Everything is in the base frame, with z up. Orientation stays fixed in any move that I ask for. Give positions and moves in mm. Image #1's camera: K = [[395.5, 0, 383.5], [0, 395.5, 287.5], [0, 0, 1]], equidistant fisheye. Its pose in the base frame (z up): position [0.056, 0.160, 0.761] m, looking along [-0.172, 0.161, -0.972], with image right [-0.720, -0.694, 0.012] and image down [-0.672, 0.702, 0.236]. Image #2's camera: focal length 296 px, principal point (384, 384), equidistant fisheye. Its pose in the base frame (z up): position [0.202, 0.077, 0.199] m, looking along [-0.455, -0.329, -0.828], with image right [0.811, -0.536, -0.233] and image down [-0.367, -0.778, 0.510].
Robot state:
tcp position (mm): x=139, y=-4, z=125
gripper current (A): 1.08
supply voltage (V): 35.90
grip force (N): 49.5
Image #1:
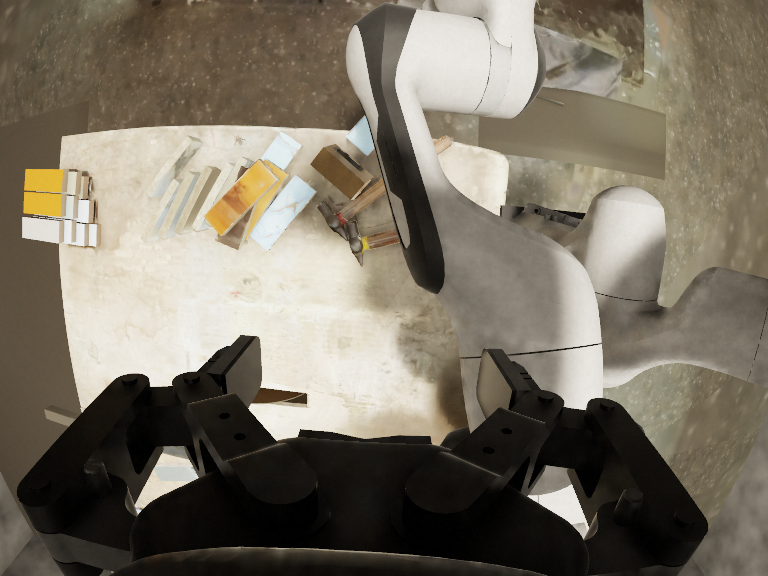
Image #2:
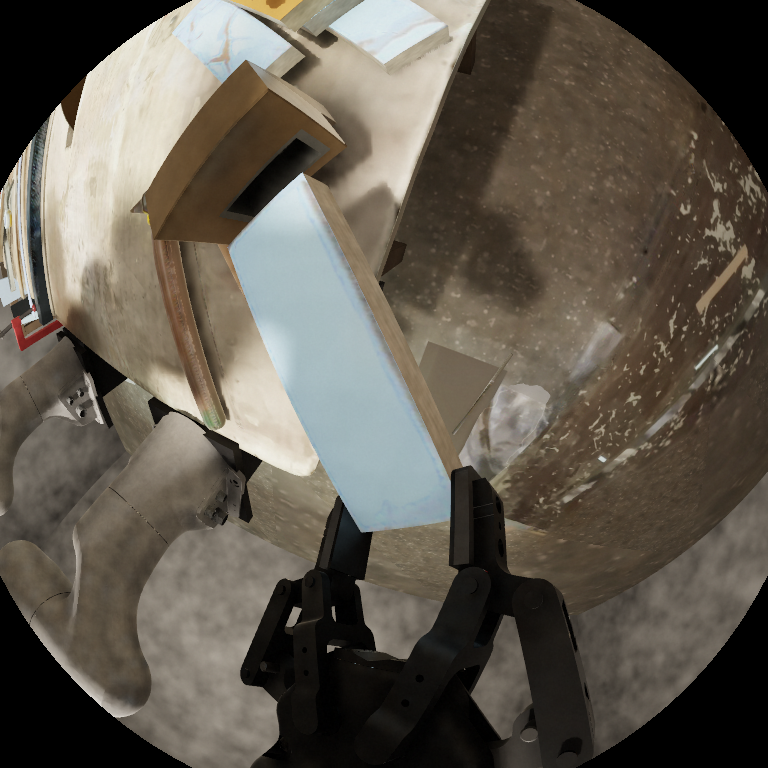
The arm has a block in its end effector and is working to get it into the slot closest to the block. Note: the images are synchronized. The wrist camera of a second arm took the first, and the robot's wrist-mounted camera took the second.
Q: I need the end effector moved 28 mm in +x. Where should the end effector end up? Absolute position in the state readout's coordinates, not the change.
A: x=167, y=-4, z=125

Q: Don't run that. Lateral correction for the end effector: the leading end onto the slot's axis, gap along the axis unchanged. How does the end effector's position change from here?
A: x=-1, y=-5, z=-15
